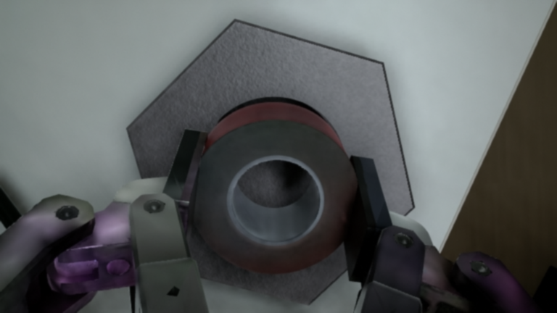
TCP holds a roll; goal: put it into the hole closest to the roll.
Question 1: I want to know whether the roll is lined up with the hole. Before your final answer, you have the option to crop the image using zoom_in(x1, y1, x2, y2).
zoom_in(140, 73, 380, 313)
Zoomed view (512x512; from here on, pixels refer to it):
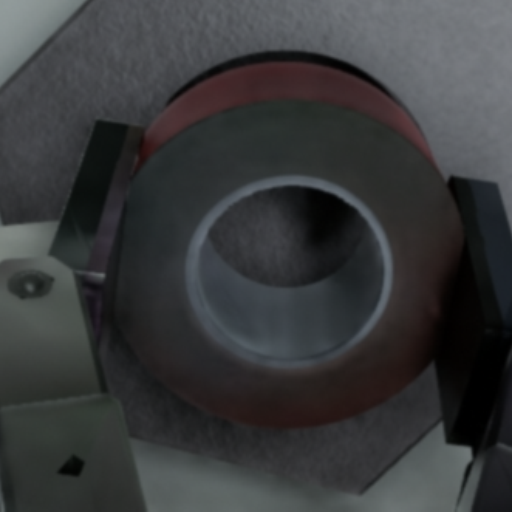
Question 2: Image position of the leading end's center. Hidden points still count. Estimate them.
(283, 213)
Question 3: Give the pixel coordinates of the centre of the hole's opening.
(284, 204)
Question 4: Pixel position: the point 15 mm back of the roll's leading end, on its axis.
(286, 249)
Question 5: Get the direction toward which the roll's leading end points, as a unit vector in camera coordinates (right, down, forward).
[-0.04, -0.33, 0.94]
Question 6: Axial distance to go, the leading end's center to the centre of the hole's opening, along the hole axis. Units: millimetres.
Can't tell exactly when looking along the axis: probably 0 to 19 mm. A look from the side would settle it.
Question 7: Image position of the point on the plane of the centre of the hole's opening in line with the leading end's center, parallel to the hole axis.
(282, 203)
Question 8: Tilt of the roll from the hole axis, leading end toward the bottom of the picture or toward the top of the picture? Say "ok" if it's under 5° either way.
Up
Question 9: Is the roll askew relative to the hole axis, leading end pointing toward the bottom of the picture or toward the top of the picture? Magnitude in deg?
11° up
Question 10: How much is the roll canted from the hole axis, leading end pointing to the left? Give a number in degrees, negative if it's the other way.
0
